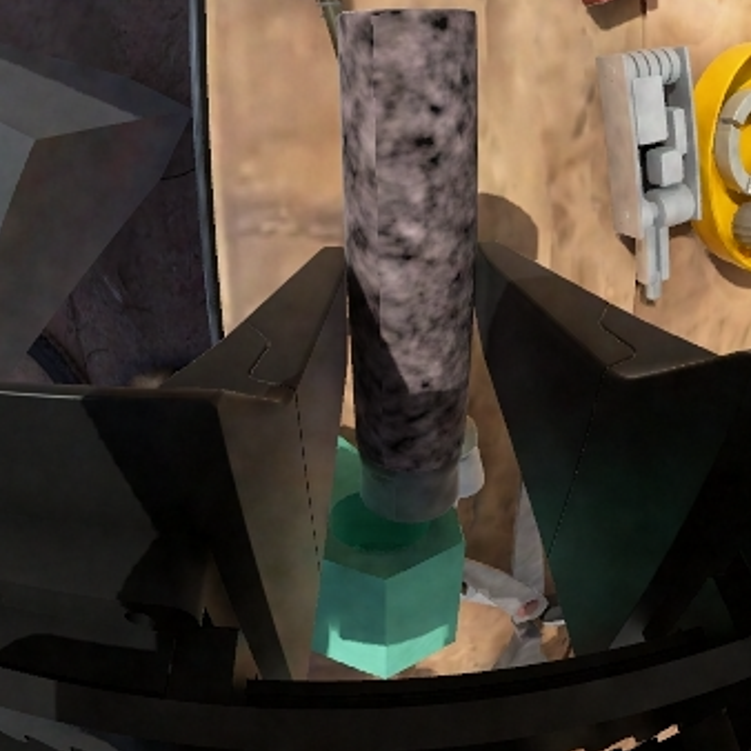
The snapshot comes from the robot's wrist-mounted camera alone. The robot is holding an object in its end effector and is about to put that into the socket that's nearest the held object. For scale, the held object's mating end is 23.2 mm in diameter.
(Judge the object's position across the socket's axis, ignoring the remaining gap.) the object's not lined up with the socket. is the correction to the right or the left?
to the left

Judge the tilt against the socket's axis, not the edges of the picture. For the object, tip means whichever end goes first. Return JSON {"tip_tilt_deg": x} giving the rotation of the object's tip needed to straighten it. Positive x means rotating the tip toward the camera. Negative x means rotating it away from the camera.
{"tip_tilt_deg": 6}

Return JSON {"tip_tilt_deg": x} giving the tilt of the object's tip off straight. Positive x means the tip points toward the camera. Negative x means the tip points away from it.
{"tip_tilt_deg": -6}

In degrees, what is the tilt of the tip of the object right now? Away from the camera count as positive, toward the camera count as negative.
+6°
